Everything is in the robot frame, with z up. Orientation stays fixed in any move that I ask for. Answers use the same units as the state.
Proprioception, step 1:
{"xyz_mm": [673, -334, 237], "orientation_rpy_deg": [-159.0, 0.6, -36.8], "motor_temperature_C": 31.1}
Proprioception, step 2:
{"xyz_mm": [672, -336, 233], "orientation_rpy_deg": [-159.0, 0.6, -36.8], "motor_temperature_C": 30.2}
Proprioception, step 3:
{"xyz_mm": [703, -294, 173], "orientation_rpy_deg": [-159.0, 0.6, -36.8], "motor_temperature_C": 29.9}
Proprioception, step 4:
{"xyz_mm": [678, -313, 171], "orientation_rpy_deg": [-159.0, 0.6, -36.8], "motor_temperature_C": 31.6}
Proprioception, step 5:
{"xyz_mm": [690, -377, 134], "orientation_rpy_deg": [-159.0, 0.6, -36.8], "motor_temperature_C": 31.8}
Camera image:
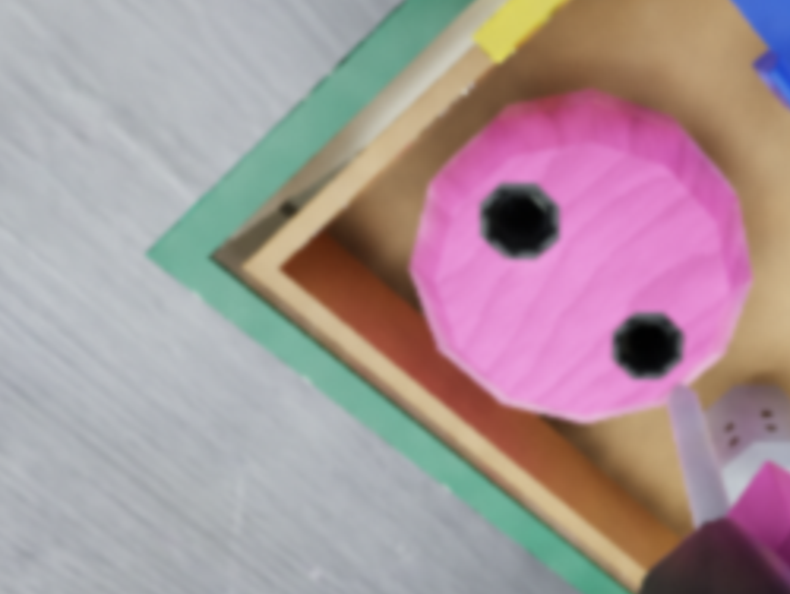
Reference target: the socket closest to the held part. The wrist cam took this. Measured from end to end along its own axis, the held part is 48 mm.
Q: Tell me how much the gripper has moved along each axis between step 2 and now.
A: [18, -41, -99]
